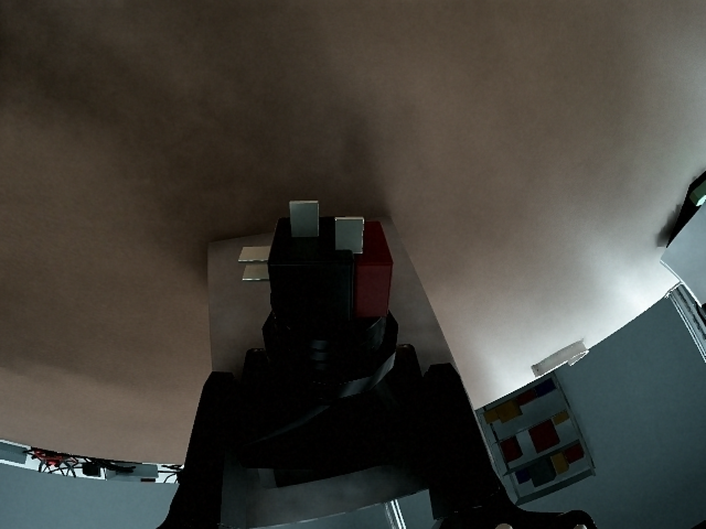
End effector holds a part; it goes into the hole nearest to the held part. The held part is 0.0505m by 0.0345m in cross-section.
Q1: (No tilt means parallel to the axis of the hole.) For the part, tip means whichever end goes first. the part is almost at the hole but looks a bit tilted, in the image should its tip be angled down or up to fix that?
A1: its tip should be angled up.
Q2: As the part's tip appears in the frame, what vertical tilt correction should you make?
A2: Tip tilted up
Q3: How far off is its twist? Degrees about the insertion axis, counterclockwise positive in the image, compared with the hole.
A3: -11
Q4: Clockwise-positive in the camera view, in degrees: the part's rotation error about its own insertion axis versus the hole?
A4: 11°
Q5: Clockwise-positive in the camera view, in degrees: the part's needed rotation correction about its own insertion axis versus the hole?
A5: -11°
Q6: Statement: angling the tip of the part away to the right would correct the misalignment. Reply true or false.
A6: false
